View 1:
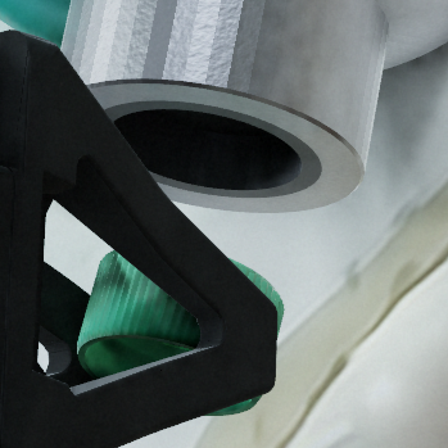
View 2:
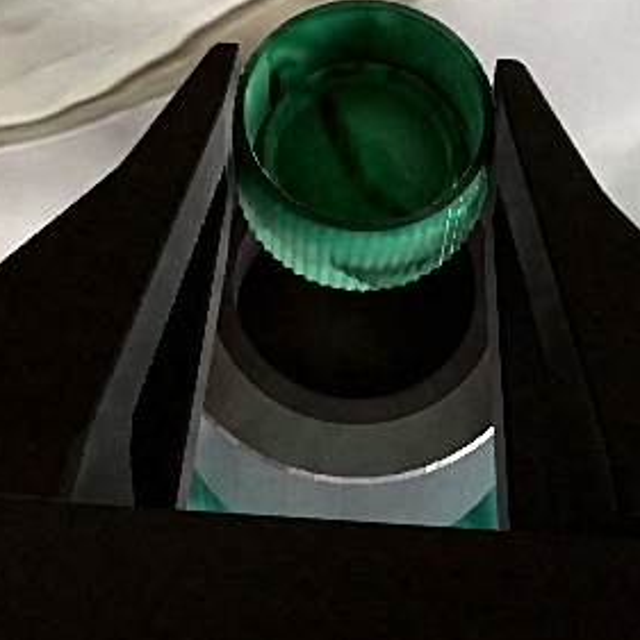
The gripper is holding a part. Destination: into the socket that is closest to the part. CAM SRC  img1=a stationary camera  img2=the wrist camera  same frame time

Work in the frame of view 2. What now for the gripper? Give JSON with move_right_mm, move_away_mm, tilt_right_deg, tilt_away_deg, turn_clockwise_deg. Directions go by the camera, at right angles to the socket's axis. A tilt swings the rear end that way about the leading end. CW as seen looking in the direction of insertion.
{"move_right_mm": 0.2, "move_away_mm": -2.9, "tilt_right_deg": 0, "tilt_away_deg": 5, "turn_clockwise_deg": 0}
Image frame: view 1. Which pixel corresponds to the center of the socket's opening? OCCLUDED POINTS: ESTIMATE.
x=204, y=150
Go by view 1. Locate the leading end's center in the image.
x=193, y=283
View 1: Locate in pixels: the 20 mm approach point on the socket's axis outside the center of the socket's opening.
x=183, y=261
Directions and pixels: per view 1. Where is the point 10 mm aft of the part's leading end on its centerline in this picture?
x=178, y=337
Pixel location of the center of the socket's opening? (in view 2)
x=355, y=279
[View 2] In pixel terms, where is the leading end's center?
x=360, y=172
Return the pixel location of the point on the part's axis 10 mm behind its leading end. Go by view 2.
x=363, y=136
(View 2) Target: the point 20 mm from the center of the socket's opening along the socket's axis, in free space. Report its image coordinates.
x=360, y=204
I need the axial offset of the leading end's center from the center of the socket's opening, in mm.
22.9
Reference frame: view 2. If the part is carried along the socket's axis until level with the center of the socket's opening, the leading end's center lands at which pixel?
x=355, y=259
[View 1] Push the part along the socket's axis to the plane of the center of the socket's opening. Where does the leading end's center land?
x=217, y=157
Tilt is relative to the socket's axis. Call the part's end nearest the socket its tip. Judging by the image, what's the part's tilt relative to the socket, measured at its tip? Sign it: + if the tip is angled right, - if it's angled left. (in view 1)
4°
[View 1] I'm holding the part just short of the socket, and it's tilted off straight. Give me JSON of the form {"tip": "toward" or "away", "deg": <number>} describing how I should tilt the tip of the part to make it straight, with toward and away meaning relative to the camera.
{"tip": "toward", "deg": 3}
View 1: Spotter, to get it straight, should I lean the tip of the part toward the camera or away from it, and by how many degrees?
Toward the camera, 3°
